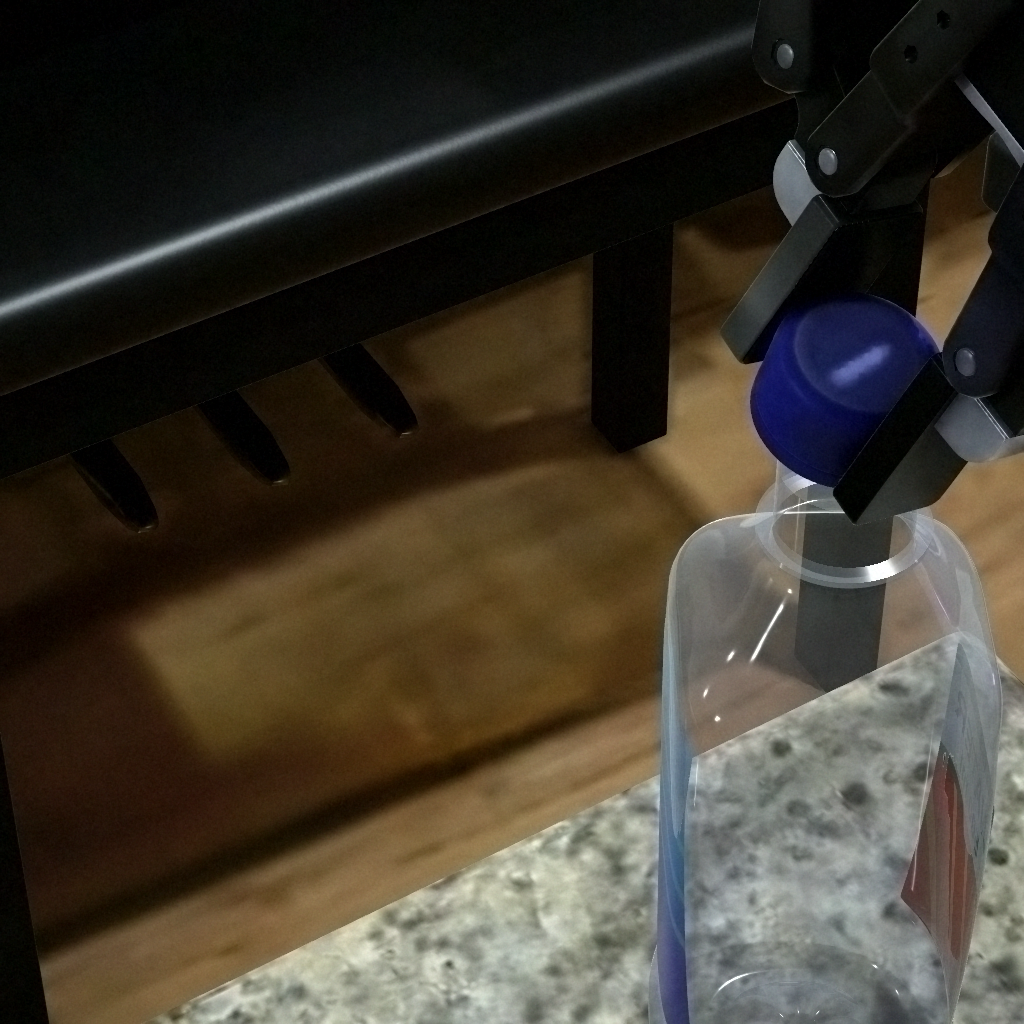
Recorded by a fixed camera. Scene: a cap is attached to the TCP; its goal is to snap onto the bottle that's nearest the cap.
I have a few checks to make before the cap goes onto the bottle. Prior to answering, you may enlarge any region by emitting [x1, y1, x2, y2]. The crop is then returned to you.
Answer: [670, 270, 1010, 610]
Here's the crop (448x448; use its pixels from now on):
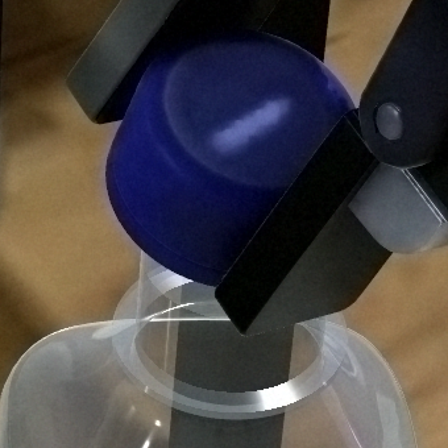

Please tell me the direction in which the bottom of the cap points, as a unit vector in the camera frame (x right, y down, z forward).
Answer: [-0.18, 0.54, 0.82]

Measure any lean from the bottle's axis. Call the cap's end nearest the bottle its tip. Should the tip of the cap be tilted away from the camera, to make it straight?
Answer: No

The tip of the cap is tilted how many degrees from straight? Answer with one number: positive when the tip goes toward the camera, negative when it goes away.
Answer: -10°

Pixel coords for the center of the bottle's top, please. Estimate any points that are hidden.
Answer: (236, 253)

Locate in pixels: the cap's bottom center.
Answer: (219, 193)

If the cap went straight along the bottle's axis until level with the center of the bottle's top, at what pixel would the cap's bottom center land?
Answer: (213, 259)

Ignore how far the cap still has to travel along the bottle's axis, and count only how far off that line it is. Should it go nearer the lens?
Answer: No

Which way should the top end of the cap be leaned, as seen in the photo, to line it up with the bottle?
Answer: Left

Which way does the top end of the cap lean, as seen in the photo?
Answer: Right

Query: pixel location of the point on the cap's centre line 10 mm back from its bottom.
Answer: (239, 149)
